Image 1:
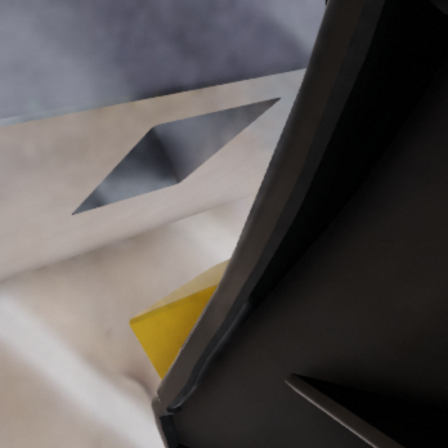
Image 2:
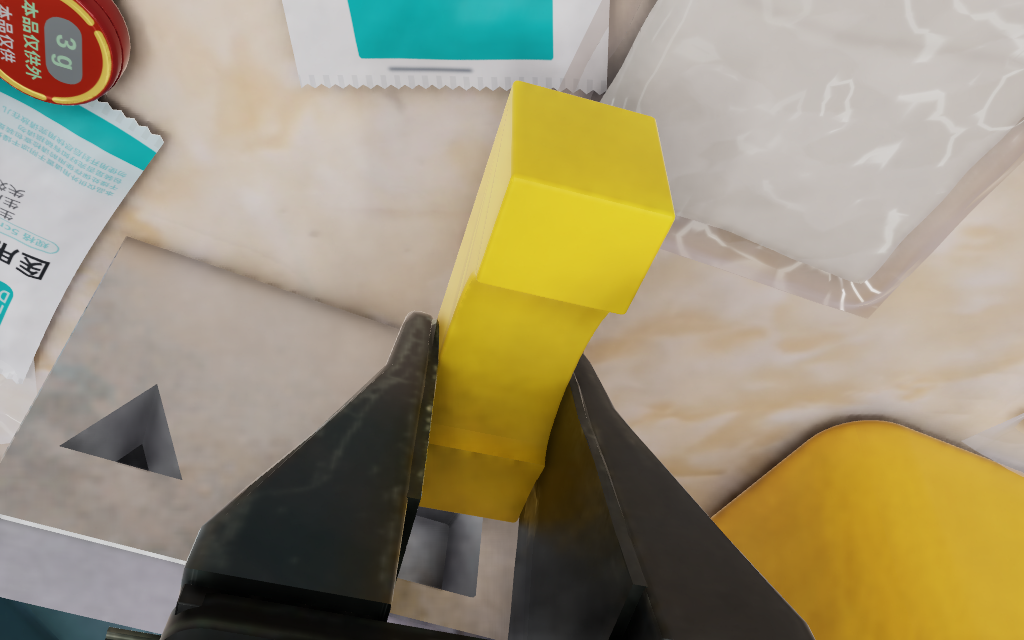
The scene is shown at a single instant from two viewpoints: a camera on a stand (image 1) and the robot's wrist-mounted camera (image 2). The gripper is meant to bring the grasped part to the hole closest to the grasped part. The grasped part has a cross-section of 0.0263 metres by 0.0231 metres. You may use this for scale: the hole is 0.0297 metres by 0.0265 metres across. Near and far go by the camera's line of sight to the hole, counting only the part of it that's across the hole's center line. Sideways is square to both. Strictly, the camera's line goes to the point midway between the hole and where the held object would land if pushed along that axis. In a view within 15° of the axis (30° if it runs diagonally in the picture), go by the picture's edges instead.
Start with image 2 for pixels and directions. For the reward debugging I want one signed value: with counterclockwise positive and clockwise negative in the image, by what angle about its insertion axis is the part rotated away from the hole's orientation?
2°
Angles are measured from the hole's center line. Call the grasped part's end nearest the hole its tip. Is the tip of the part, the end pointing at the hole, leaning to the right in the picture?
Yes
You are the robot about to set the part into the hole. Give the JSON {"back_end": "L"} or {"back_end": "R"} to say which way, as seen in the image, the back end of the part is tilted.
{"back_end": "L"}
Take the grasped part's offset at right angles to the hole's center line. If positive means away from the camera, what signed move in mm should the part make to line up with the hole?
-2 mm
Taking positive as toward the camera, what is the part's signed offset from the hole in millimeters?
-2 mm
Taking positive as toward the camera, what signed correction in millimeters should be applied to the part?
+2 mm
